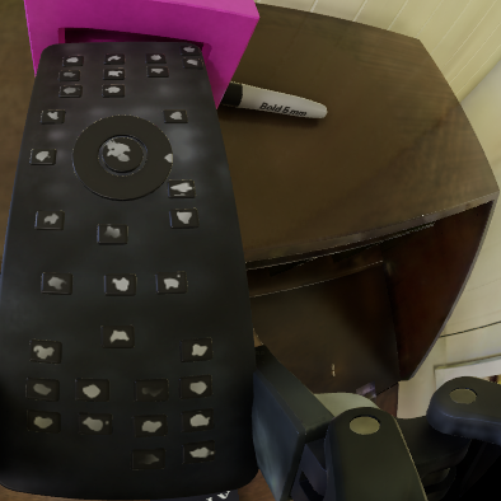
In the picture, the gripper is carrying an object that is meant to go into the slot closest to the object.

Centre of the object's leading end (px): [121, 63]
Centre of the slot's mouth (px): [132, 57]
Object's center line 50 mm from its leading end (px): [122, 177]
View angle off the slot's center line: 44°
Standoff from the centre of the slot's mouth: 5 mm
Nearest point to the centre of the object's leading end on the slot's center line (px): [132, 65]
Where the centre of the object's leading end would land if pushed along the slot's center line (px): [122, 54]
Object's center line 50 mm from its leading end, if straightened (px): [108, 181]

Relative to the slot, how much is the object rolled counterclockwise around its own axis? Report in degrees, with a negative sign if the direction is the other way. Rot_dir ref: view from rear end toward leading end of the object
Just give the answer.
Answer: 5

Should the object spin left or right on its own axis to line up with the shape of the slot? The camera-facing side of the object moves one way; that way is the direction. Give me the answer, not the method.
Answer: Right

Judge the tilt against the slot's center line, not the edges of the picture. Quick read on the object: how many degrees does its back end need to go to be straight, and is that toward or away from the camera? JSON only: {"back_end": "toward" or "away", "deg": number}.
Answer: {"back_end": "away", "deg": 3}

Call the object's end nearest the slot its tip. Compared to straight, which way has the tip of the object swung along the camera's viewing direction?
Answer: Away from the camera

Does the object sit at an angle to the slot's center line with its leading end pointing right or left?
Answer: Left

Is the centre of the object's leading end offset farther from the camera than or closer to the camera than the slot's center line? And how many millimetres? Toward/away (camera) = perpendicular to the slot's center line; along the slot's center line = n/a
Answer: Closer, 1 mm
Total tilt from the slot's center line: 6°
